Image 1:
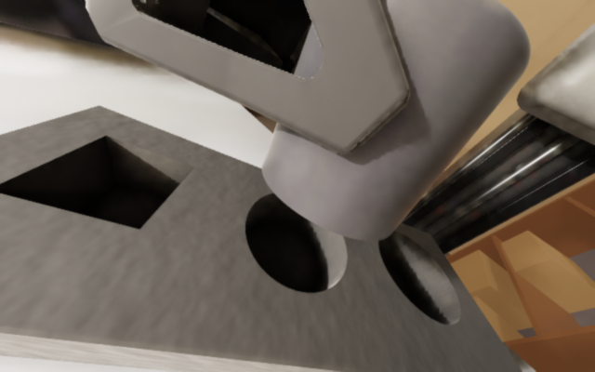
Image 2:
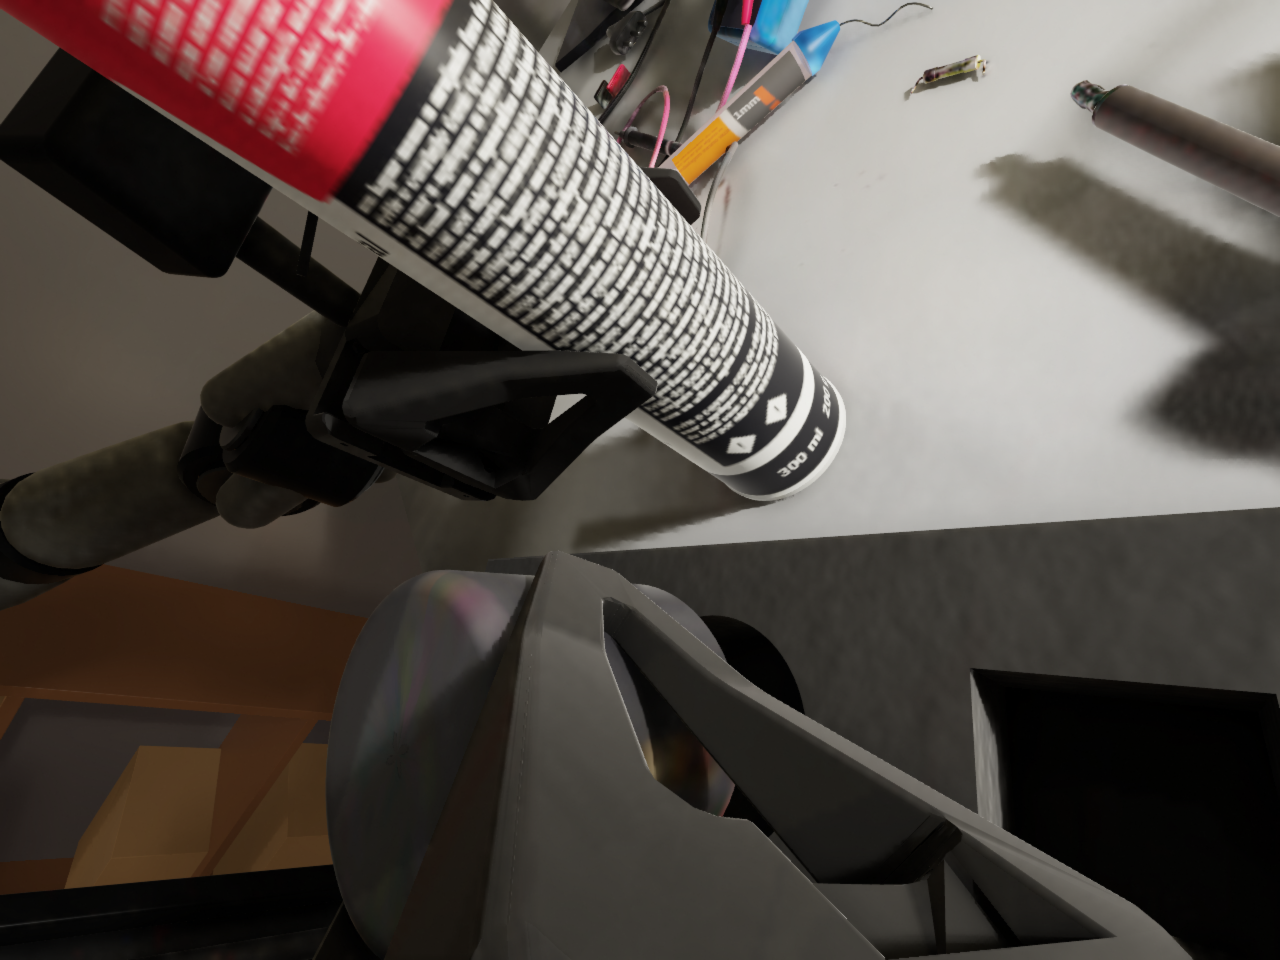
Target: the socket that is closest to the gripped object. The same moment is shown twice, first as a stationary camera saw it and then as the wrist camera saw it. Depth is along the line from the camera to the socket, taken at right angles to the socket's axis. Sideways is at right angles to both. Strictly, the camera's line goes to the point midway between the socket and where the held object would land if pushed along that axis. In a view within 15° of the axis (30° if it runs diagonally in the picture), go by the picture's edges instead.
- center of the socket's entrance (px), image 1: [300, 232]
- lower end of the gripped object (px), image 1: [328, 187]
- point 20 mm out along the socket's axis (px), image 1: [319, 207]
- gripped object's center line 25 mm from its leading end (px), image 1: [361, 126]
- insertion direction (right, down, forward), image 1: [-0.42, 0.70, 0.57]
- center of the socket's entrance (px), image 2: [704, 725]
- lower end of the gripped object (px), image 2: [628, 713]
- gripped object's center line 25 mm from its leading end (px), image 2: [536, 729]
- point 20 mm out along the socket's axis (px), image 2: [653, 719]
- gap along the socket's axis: 31.5 mm
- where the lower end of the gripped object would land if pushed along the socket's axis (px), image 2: [713, 724]
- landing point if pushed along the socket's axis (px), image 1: [295, 231]
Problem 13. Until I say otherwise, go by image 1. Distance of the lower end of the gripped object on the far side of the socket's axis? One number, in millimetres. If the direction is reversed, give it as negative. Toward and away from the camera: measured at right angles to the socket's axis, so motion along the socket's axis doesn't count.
-2.0
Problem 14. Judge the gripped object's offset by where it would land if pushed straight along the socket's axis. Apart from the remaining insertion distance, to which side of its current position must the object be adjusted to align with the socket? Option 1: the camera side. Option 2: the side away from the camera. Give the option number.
2
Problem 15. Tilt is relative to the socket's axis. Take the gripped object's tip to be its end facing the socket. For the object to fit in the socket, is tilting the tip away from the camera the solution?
Yes
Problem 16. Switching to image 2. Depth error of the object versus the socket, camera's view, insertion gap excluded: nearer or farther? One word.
nearer
